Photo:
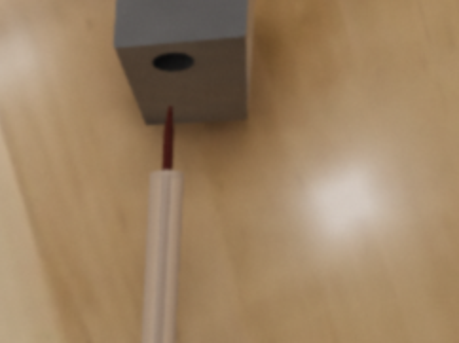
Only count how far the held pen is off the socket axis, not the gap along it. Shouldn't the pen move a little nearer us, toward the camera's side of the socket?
Yes
